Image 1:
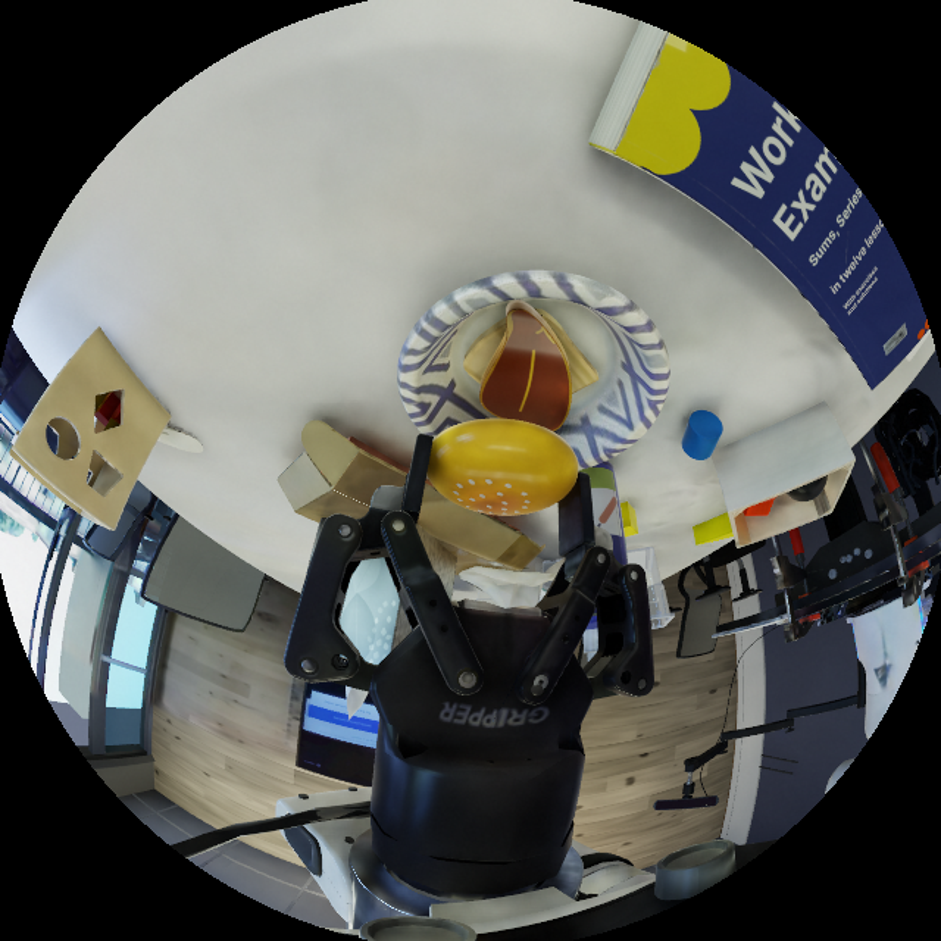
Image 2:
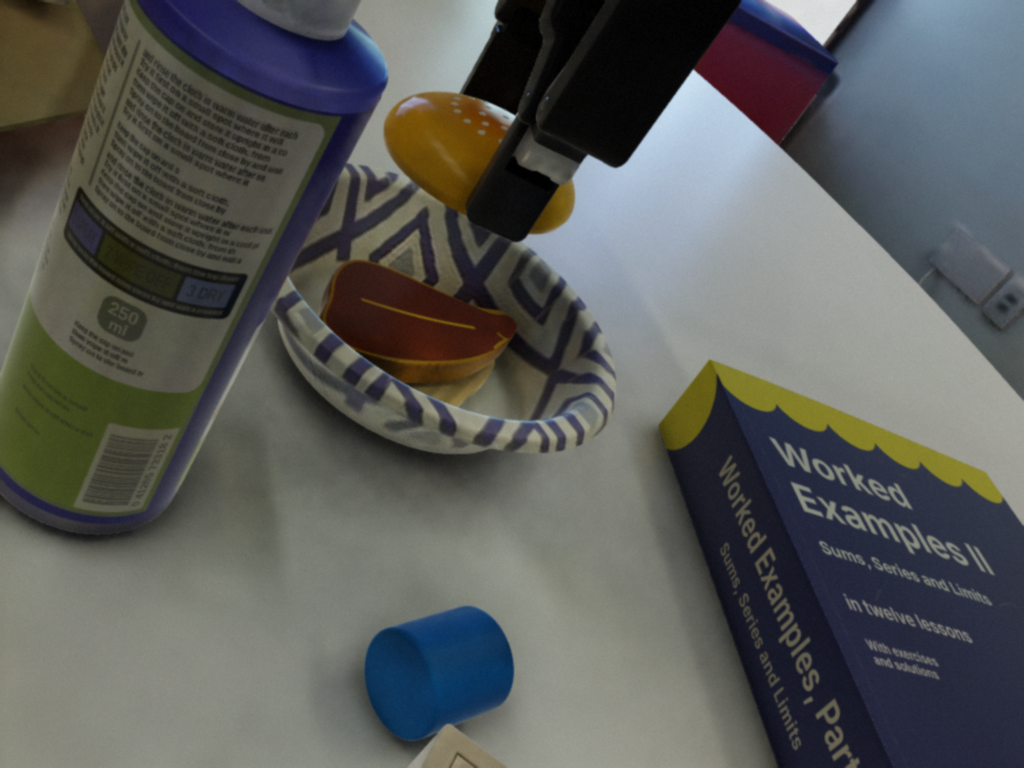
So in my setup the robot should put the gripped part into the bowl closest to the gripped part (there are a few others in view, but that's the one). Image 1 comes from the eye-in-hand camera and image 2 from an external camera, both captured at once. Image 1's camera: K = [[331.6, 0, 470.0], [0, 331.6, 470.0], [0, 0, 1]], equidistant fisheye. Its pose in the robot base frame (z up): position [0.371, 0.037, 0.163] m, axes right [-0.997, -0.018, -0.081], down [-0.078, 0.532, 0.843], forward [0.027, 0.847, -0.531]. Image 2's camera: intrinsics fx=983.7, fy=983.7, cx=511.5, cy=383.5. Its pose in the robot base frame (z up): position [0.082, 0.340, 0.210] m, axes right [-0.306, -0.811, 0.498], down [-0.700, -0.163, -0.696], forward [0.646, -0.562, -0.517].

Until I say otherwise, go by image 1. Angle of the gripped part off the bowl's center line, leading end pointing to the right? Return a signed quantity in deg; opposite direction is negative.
2

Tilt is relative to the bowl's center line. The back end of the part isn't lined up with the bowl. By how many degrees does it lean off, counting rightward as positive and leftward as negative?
-2°

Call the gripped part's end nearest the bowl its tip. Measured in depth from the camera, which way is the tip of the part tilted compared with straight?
Toward the camera

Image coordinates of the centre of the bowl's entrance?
(535, 405)

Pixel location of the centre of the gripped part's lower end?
(501, 461)

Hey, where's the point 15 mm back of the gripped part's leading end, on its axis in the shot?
(499, 490)

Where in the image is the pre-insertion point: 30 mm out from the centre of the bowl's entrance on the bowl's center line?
(537, 449)

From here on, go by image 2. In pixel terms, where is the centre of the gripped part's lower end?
(475, 176)

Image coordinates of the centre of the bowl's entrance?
(445, 287)

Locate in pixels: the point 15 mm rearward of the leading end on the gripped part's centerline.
(493, 139)

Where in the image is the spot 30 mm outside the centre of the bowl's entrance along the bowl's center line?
(485, 222)

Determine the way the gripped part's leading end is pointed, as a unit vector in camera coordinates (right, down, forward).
[-0.44, 0.72, 0.54]

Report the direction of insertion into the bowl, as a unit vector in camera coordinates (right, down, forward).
[-0.50, 0.70, 0.52]

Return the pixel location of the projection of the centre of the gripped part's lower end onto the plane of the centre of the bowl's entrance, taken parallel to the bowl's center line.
(427, 256)

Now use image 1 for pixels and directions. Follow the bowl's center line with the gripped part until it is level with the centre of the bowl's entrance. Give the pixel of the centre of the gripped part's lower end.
(503, 405)
